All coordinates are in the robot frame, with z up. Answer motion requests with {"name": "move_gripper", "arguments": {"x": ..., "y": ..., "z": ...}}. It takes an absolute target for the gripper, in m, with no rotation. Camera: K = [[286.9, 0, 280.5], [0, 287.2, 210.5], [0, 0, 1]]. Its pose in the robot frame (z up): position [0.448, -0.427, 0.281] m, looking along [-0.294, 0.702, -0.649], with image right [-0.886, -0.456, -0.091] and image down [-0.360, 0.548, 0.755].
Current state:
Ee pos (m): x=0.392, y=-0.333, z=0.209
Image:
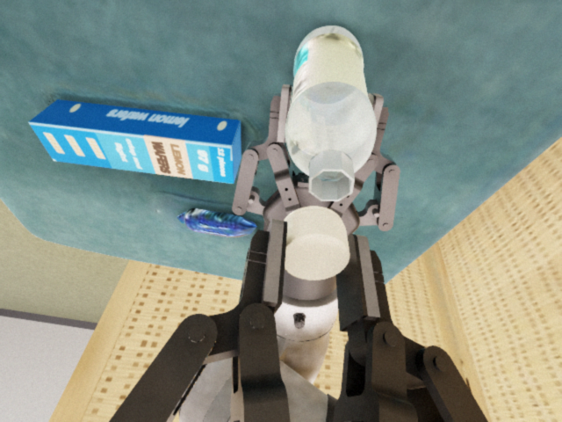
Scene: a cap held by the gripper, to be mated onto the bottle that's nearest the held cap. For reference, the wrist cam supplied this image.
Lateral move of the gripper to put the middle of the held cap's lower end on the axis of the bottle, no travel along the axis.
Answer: {"name": "move_gripper", "arguments": {"x": 0.384, "y": -0.339, "z": 0.209}}
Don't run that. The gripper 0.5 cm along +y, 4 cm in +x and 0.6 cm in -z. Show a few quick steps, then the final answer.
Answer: Now at x=0.392, y=-0.333, z=0.209
Move by x=0.040, y=0.005, z=-0.006
x: 0.392 + 0.040 = 0.432
y: -0.333 + 0.005 = -0.328
z: 0.209 - 0.006 = 0.203
Final answer: {"name": "move_gripper", "arguments": {"x": 0.432, "y": -0.328, "z": 0.203}}
